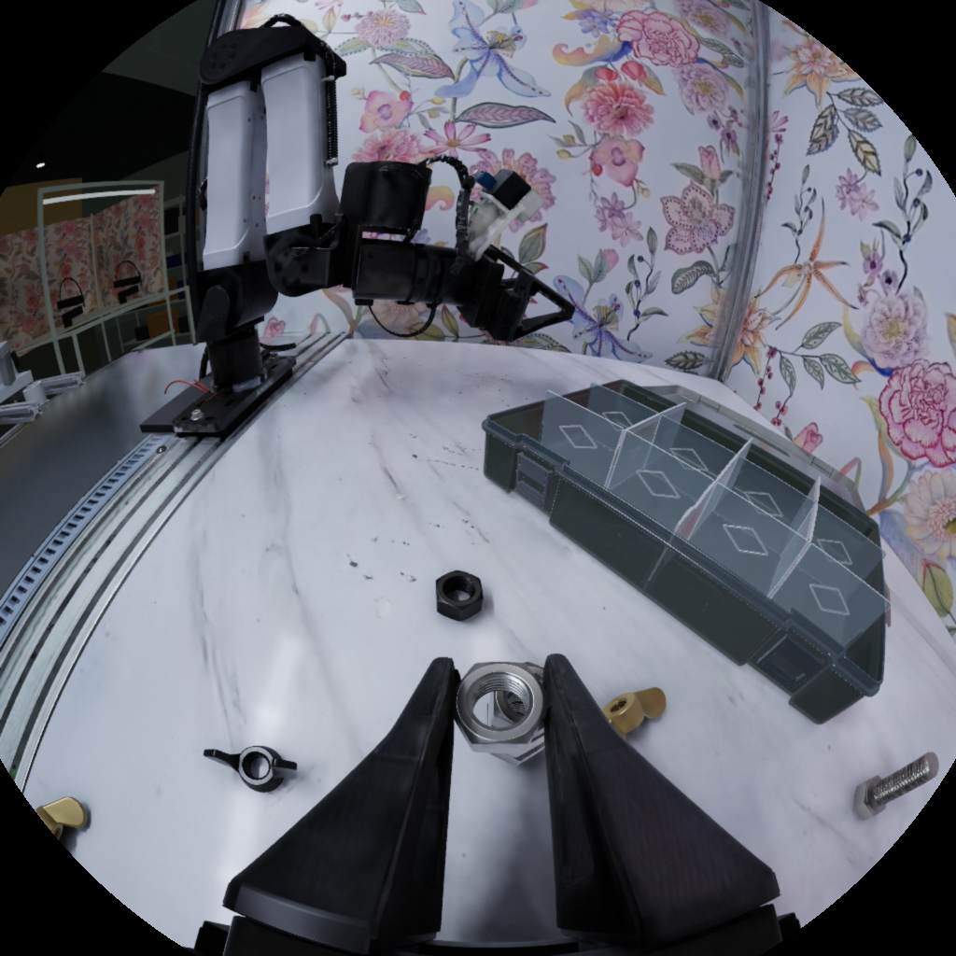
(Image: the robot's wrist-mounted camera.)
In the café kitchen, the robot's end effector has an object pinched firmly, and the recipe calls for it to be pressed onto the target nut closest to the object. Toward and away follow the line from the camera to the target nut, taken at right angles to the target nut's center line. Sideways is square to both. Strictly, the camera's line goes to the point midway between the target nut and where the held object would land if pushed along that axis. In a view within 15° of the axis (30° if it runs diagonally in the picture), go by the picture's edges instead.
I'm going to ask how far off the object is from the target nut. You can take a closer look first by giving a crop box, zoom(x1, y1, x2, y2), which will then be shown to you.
zoom(360, 570, 650, 860)
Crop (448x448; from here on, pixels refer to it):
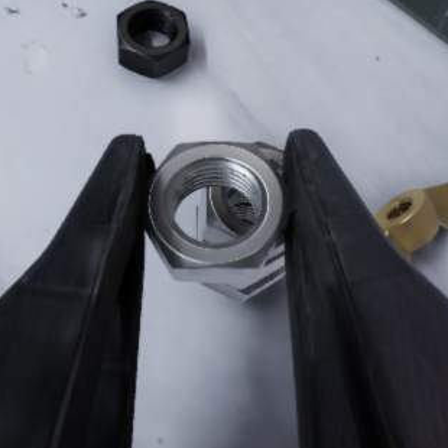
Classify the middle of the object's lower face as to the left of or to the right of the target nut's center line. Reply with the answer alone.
left
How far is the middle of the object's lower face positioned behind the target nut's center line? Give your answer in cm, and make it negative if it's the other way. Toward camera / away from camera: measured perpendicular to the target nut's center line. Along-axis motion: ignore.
-1.5
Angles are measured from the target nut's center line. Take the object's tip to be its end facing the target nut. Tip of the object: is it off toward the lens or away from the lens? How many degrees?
Away from the lens, 4°
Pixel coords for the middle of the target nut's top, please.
(262, 191)
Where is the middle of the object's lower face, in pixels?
(214, 223)
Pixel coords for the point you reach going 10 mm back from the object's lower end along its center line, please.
(215, 205)
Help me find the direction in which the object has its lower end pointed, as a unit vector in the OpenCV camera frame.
[0.03, 0.81, 0.59]
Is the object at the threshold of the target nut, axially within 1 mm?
no
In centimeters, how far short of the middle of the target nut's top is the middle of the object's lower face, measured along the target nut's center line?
1.1 cm
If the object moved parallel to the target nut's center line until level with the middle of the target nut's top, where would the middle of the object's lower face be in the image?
(207, 241)
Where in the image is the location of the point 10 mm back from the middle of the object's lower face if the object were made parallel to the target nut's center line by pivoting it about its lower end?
(222, 204)
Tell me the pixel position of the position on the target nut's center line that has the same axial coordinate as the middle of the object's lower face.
(273, 170)
